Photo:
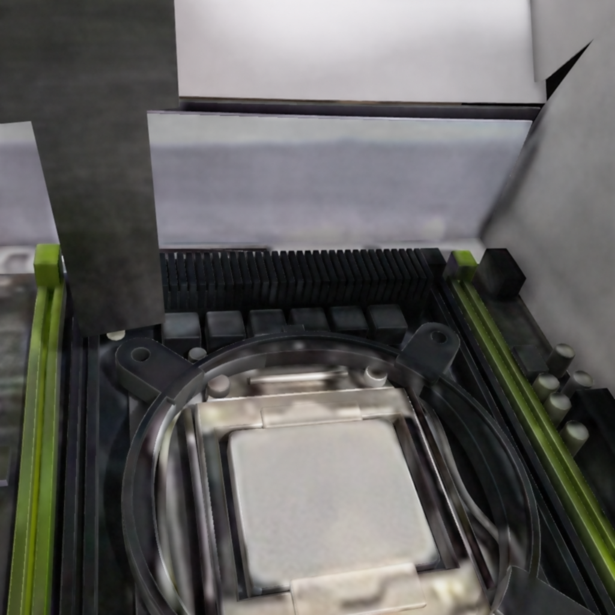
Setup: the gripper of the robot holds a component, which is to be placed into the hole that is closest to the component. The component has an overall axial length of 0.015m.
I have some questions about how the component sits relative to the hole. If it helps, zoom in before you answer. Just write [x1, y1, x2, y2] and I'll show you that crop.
[50, 300, 160, 410]
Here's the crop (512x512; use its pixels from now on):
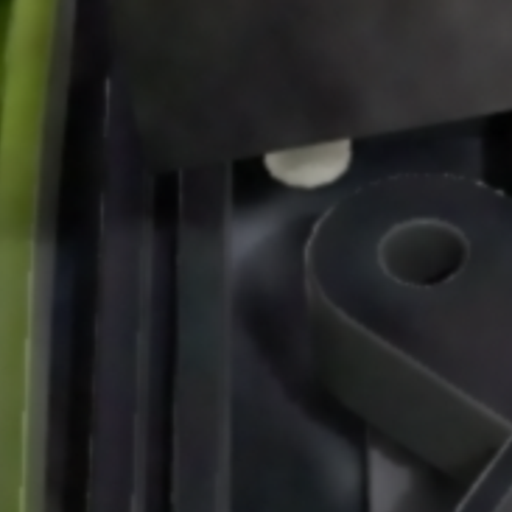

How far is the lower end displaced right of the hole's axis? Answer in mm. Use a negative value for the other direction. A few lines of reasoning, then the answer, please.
Lower end at [308, 162], hole at [423, 252]
Gap along the axis ≈ 10.0 mm
Pushed straight in, it lands at [316, 297]
Its miss has a component of 109.3 px left
Scale that way ≈ 20.19 px/mm
Offset = 109.3 / 20.19 = 5.4 mm
=> -5.4

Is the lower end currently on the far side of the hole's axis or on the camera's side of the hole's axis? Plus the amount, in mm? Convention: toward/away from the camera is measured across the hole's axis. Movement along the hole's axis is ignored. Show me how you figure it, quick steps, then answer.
Lower end at [308, 162], hole at [423, 252]
Gap along the axis ≈ 10.0 mm
Pushed straight in, it lands at [316, 297]
Its miss has a component of 39.2 px towards the camera
Scale that way ≈ 14.63 px/mm
Offset = 39.2 / 14.63 = 2.7 mm
=> 2.7 mm to the camera's side
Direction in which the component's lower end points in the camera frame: [-0.16, 0.71, 0.69]
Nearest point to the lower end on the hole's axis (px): [420, 117]
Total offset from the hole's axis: 6.0 mm
